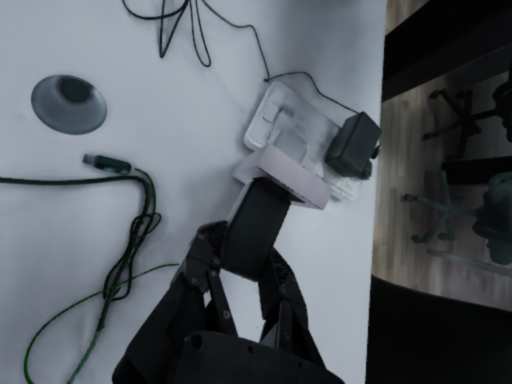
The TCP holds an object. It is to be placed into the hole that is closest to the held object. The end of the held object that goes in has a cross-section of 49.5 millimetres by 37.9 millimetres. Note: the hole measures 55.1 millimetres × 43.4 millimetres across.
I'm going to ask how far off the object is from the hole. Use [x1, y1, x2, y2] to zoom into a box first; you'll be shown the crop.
[190, 130, 370, 310]
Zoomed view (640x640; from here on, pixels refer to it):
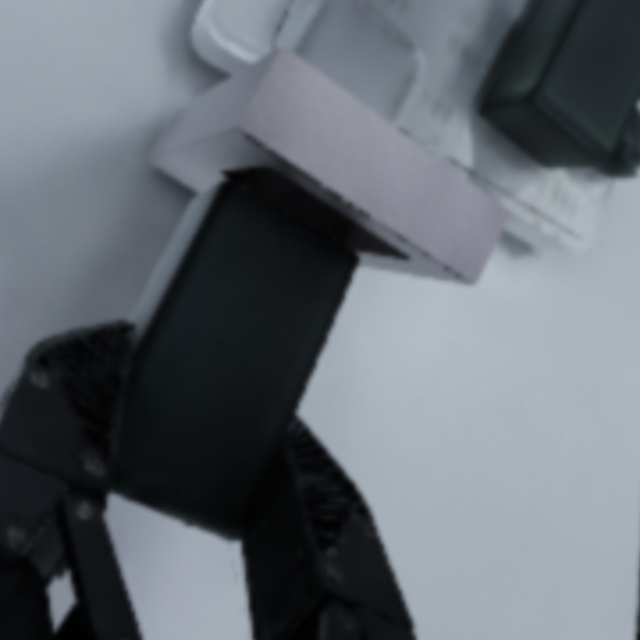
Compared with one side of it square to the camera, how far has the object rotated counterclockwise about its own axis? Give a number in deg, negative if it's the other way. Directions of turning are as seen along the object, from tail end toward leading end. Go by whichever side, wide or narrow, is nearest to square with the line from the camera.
-15
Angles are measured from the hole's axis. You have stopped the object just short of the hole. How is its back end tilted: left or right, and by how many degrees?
Right, 3°
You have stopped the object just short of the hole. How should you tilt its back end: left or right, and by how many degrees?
Left, 3°
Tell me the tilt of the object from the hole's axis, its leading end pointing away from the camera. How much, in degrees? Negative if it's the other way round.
6
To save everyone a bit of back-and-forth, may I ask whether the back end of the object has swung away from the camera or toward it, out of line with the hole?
Toward
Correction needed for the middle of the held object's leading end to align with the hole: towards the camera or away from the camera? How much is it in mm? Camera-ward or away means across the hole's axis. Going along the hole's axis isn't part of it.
Hard to tell from this view: probably between 22 mm towards and 0 mm. A closer look or another angle would help.
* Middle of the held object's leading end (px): x=274, y=221
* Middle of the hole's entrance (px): x=310, y=213
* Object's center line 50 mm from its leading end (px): x=205, y=366
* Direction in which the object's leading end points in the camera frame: [0.43, -0.87, 0.26]
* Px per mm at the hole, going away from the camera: 0.7
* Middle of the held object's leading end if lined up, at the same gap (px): x=300, y=233
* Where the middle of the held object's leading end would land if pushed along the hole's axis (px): x=284, y=202
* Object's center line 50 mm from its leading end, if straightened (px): x=198, y=362
